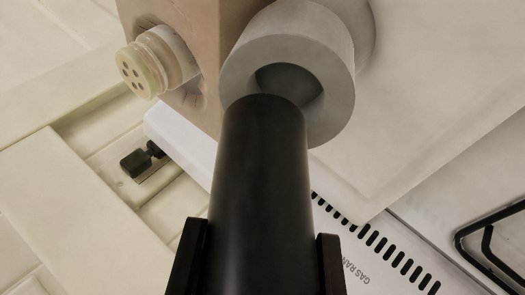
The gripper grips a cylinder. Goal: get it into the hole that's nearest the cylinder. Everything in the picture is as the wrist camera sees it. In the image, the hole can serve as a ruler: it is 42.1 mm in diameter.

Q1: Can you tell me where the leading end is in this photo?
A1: (263, 127)

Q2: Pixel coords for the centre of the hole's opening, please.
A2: (283, 100)

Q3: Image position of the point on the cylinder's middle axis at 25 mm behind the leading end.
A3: (261, 164)

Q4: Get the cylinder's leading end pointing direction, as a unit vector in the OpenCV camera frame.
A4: [0.03, -0.68, 0.73]

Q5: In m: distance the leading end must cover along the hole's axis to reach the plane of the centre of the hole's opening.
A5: 0.019 m

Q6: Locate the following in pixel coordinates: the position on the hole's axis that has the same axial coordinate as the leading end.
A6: (278, 121)

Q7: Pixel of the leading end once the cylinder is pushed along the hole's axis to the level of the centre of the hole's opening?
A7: (270, 106)

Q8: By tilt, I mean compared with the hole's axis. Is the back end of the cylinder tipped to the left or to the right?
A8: right

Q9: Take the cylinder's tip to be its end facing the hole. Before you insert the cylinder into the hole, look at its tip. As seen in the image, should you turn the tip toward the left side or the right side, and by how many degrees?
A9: The right side, 9.3 degrees

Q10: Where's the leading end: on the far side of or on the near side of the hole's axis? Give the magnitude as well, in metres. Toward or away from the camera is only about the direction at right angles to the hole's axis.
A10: 0.006 m to the far side

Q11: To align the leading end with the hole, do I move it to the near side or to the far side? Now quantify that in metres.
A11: 0.006 m to the near side
